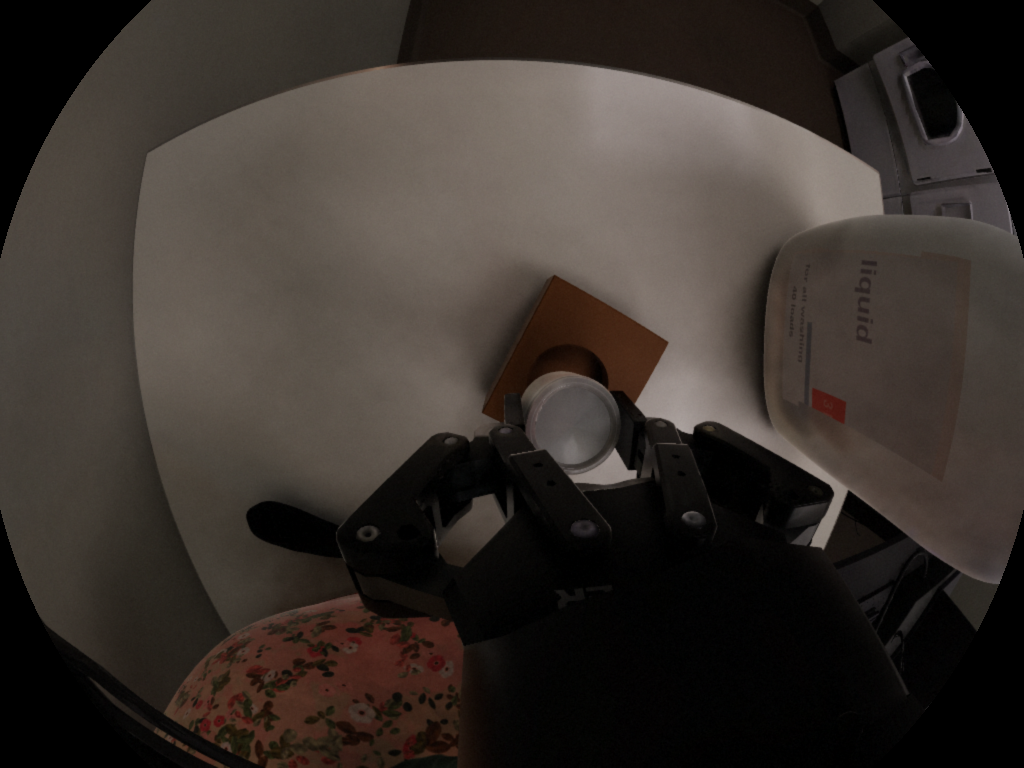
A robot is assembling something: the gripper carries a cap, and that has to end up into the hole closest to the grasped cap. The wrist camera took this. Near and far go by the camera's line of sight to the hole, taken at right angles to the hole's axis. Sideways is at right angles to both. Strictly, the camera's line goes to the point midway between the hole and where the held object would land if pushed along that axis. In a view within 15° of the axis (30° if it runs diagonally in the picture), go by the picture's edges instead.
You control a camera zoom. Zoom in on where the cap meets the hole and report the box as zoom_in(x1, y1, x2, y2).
zoom_in(440, 280, 650, 490)
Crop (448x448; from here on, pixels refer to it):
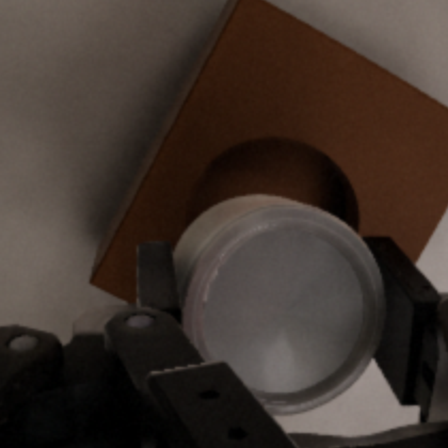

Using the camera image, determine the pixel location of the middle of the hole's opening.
[272, 227]

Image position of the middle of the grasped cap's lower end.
[260, 292]

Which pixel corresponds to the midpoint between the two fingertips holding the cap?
[264, 277]

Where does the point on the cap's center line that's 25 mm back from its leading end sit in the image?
[279, 316]

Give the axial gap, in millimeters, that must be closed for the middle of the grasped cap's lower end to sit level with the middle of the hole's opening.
23.4 mm

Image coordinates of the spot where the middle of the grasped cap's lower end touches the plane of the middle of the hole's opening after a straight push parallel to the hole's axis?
[247, 263]

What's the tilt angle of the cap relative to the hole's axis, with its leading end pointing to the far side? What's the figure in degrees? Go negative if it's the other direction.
5.6

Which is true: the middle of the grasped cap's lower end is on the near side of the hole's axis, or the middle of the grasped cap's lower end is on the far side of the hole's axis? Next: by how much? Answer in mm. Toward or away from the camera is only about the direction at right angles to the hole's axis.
far side, 5.4 mm

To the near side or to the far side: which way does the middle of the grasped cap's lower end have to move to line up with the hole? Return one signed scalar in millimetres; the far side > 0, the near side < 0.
-5.4

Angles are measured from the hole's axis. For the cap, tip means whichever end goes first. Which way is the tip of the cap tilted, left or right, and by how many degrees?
Left, 3.8 degrees

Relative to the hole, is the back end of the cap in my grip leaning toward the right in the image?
Yes

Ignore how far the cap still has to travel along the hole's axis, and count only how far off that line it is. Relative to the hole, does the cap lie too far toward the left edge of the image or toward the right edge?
It lies too far toward the left edge.

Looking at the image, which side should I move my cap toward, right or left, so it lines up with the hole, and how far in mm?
Right, 10.1 mm
